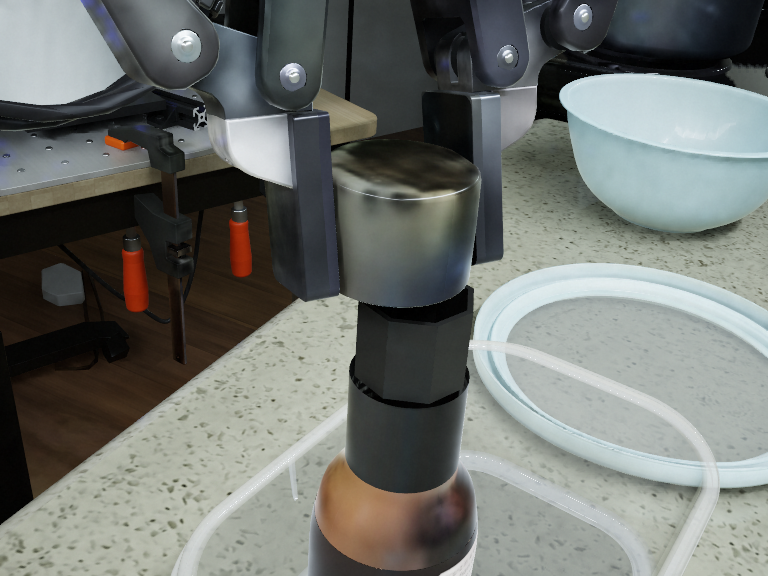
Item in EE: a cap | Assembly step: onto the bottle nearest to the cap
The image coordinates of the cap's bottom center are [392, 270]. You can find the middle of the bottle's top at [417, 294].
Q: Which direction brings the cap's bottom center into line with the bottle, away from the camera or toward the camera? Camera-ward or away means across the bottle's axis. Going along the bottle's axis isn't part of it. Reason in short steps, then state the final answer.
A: Bottom at [392, 270], bottle at [417, 294]
Gap along the axis ≈ 9.4 mm
Pushed straight on, it lands at [390, 306]
Its miss has a component of 14.3 px toward the camera
Scale that way ≈ 2.21 px/mm
Offset = 14.3 / 2.21 = 6.5 mm
Answer: Away
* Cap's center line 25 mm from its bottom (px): [400, 164]
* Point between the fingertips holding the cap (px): [388, 273]
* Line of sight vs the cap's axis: 61 deg
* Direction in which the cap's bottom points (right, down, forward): [-0.06, 0.86, 0.51]
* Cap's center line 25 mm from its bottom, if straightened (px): [401, 163]
